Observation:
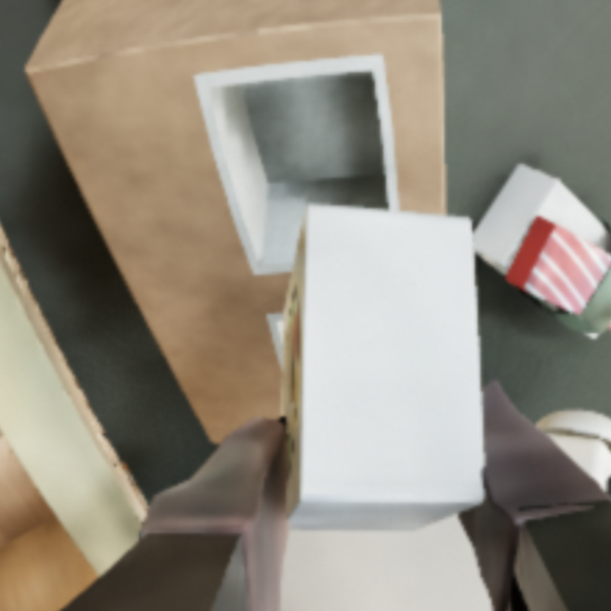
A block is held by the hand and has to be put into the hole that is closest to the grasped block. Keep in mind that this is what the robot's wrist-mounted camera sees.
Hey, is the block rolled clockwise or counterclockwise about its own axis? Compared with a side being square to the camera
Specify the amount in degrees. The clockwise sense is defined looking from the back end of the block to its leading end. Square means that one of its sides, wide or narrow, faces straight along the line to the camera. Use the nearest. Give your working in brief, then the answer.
Across its leading end, its midline runs from (293, 261) to (434, 271)
Square to the camera, that would run from (293, 266) to (436, 266)
So it's rolled about 10° clockwise
=> clockwise, 10°
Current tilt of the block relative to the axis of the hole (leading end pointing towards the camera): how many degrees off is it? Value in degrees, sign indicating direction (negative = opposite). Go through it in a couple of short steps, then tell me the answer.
If it were straight, the block would be seen about 49° from end-on
It's seen about 65° from end-on
Its back end leans 65 - 49 = 16° away from the camera, so its leading end points towards the camera
=> 16
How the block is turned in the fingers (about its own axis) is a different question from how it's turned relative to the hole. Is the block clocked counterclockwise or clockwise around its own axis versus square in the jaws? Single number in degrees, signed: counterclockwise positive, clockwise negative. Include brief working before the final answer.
Across its leading end, its midline runs from (293, 261) to (434, 271)
Square in the fingers, that would run from (293, 266) to (436, 266)
So it's rolled about 10° clockwise
=> -10
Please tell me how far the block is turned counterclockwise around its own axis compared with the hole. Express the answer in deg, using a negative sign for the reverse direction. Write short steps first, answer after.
Across its leading end, its midline runs from (293, 261) to (434, 271)
Matched to the hole, that would run from (294, 269) to (437, 263)
So it's rolled about 15° clockwise
=> -15
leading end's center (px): (365, 266)
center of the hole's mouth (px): (308, 178)
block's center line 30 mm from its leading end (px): (366, 467)
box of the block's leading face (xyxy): [284, 198, 471, 315]
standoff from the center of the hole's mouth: 19.4 mm
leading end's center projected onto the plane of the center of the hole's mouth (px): (363, 178)
